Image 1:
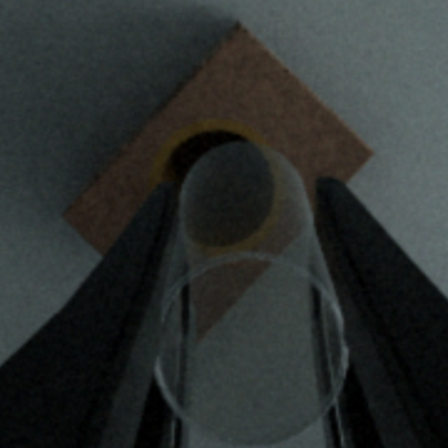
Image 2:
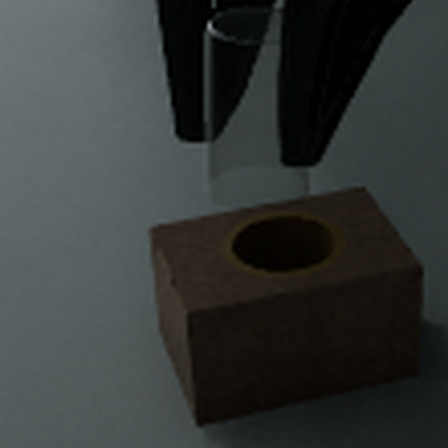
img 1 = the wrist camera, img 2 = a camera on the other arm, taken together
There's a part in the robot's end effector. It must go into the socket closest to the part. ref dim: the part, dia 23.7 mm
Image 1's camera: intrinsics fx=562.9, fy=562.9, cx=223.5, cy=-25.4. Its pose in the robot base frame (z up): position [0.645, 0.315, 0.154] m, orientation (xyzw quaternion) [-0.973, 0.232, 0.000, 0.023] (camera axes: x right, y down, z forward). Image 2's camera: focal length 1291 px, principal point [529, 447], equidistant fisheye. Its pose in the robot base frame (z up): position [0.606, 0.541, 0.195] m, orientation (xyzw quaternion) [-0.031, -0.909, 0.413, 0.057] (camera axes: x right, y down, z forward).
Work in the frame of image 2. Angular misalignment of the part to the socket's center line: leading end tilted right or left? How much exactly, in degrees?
Left, 2°
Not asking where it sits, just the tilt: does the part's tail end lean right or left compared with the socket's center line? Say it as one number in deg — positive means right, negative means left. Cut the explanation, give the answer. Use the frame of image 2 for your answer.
+2
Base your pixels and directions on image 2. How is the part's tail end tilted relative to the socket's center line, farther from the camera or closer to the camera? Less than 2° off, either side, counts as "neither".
Farther
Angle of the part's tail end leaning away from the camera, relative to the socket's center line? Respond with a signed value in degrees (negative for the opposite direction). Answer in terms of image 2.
+3
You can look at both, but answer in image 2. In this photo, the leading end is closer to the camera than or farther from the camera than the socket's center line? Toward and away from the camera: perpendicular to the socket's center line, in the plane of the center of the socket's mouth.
Farther
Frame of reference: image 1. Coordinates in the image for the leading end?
[243, 204]
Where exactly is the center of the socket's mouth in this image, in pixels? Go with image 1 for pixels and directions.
[217, 188]
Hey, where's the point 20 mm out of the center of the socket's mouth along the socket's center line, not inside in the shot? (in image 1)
[214, 225]
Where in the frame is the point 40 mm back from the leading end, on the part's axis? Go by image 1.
[249, 348]
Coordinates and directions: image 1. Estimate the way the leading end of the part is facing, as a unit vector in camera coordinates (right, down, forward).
[0.02, -0.02, 1.00]
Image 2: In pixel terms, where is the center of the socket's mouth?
[283, 243]
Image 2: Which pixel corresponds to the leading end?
[258, 188]
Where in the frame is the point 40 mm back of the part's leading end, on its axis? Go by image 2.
[259, 25]
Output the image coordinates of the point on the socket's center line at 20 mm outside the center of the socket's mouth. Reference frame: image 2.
[281, 169]
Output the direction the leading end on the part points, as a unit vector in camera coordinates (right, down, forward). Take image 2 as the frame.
[-0.10, 0.79, 0.61]
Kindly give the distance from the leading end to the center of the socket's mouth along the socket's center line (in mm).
14 mm
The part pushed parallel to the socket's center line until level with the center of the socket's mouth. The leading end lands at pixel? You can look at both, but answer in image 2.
[260, 242]
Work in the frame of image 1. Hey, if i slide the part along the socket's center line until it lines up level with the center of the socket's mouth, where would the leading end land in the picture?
[241, 179]
